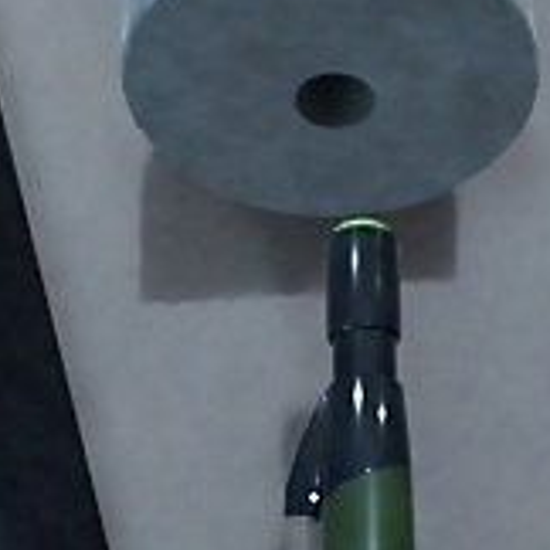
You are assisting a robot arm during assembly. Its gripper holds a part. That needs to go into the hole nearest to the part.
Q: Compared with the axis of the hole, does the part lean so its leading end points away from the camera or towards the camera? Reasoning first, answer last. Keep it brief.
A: If it were straight, the part would be seen about 57° from end-on
It's seen about 60° from end-on
Its tail end leans 60 - 57 = 3° away from the camera, so its leading end points towards the camera
=> towards
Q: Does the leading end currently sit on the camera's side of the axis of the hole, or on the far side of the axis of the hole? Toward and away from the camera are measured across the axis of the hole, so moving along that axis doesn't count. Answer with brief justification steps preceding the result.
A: Leading end at (362, 230), hole at (335, 101)
Gap along the axis ≈ 19.4 mm
Pushed straight in, it lands at (355, 111)
Its miss has a component of 10.4 px away from the camera
Scale that way ≈ 4.87 px/mm
Offset = 10.4 / 4.87 = 2.1 mm
=> far side
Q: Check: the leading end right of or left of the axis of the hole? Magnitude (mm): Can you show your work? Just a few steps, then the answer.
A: Leading end at (362, 230), hole at (335, 101)
Gap along the axis ≈ 19.4 mm
Pushed straight in, it lands at (355, 111)
Its miss has a component of 19.5 px right
Scale that way ≈ 7.2 px/mm
Offset = 19.5 / 7.2 = 2.7 mm
=> right, 2.7 mm
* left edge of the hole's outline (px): (294, 102)
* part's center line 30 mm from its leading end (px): (366, 445)
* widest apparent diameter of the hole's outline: 81 px
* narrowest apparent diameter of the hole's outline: 55 px
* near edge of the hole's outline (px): (333, 72)
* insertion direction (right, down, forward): [-0.07, -0.94, 0.34]
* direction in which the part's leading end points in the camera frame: [-0.04, -0.96, 0.29]
